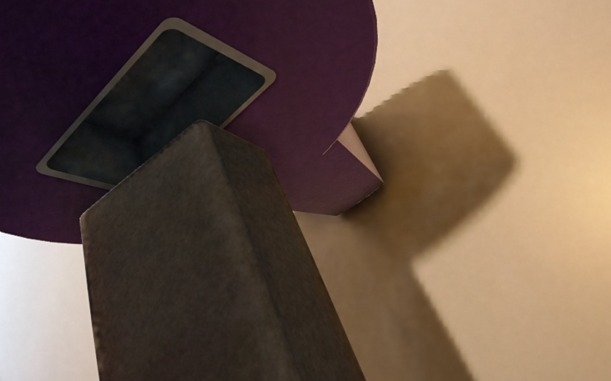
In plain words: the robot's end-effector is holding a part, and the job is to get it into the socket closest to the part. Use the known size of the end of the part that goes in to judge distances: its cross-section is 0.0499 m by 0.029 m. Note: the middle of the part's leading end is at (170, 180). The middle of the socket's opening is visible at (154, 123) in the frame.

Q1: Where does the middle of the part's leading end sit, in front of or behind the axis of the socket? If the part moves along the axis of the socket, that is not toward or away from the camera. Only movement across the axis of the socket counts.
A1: behind

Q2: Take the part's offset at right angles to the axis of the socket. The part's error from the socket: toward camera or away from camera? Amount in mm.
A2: Away from camera, 14.6 mm.

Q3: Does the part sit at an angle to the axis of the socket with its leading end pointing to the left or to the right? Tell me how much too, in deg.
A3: left, 1°

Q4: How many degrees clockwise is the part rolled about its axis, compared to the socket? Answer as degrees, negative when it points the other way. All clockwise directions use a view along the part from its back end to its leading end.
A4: 5
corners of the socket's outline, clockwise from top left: (166, 21), (269, 79), (147, 193), (42, 167)
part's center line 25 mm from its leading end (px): (191, 259)
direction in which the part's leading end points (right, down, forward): [-0.29, -0.76, 0.58]
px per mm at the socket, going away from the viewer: 2.5
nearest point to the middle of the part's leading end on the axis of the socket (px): (161, 149)
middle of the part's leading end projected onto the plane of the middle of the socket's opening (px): (164, 155)
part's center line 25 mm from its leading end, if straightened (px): (189, 259)
